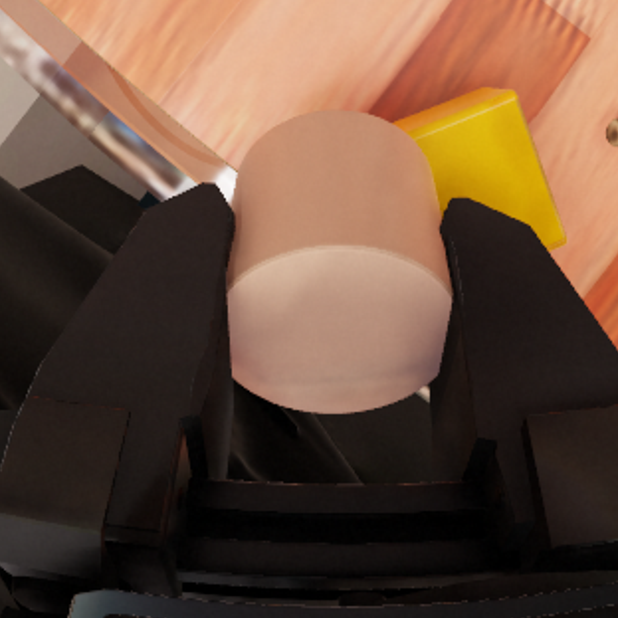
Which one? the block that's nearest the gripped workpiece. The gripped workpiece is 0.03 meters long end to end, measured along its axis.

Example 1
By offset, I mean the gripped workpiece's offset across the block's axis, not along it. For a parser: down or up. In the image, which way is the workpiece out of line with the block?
up
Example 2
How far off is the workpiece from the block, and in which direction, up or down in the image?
3 mm up
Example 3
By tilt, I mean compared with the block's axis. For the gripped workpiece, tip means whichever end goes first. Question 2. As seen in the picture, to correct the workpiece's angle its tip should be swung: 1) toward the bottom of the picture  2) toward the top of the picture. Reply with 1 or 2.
1
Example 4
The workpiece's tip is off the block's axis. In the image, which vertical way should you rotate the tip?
Down
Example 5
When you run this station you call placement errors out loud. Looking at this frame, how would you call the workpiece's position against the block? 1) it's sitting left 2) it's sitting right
1
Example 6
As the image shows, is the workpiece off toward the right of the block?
No
